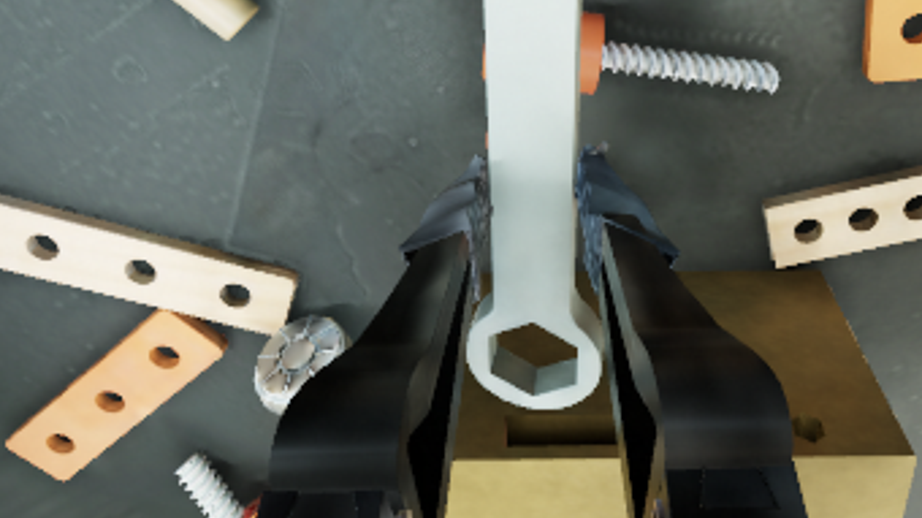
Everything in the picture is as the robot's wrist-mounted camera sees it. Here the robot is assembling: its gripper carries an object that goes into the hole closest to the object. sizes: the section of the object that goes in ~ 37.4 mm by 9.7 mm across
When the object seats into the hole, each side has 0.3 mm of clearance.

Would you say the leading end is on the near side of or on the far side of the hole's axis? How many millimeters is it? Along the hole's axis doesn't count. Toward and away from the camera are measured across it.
Near side, 5.1 mm

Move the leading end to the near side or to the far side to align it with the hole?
Far side

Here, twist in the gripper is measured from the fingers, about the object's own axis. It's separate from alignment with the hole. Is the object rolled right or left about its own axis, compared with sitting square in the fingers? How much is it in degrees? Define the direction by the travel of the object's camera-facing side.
Left, 9 degrees

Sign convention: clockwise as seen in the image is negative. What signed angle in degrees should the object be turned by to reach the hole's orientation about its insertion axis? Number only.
9

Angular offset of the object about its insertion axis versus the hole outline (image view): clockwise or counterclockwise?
clockwise

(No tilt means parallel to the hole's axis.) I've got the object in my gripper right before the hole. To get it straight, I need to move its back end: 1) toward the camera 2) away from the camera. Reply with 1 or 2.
2

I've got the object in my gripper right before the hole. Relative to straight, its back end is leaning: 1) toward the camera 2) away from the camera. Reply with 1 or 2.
1

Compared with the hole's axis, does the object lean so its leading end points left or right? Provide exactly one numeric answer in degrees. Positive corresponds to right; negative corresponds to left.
0
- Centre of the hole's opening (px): [566, 430]
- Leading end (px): [536, 393]
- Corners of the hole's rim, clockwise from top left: [505, 415], [627, 414], [631, 445], [503, 446]
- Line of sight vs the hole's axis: 39 degrees
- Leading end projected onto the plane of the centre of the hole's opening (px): [537, 446]
